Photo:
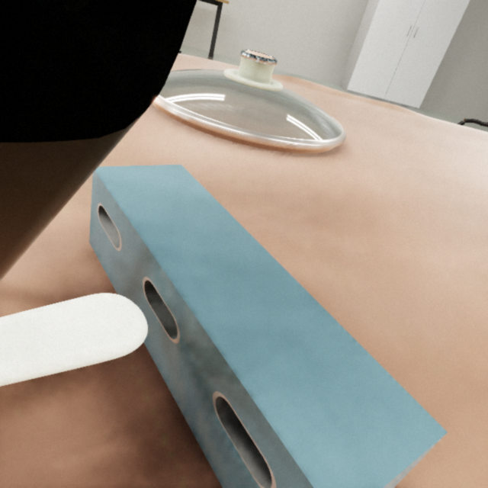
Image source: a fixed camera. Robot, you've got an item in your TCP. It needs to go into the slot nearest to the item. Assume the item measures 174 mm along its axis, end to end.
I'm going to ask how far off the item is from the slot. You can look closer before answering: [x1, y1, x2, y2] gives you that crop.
[0, 140, 290, 430]
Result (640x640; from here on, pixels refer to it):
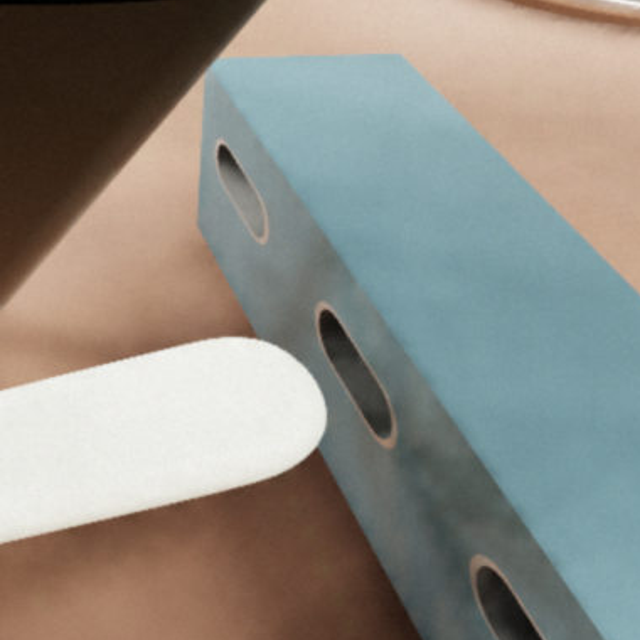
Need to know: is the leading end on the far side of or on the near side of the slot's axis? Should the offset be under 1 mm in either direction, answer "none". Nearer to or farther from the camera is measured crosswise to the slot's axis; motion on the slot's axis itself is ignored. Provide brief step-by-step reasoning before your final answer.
Leading end at (314, 385), slot at (353, 371)
Gap along the axis ≈ 8.0 mm
Pushed straight in, it lands at (366, 372)
Its miss has a component of 12.8 px to the near side
Scale that way ≈ 2.66 px/mm
Offset = 12.8 / 2.66 = 4.8 mm
Answer: Near side
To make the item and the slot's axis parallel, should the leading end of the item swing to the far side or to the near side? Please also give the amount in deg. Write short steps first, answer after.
If it were straight, the item would be seen about 70° from end-on
It's seen about 64° from end-on
Its back end leans 70 - 64 = 6° to the near side, so its leading end points to the far side
Answer: 6 deg to the near side
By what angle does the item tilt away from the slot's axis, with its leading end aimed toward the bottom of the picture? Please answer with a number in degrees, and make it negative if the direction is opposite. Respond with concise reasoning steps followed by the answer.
Leading end at (314, 385)
30 mm back along its center line: (84, 442)
If it were straight, that would be at (80, 447)
The difference has a component of 3.8 px toward the top of the picture
At about 8.38 px/mm, that's 3.8 / 8.38 = 0.5 mm
Its back end leans asin(0.5 / 30) = 1° that way, so its leading end points toward the bottom of the picture
Answer: 1
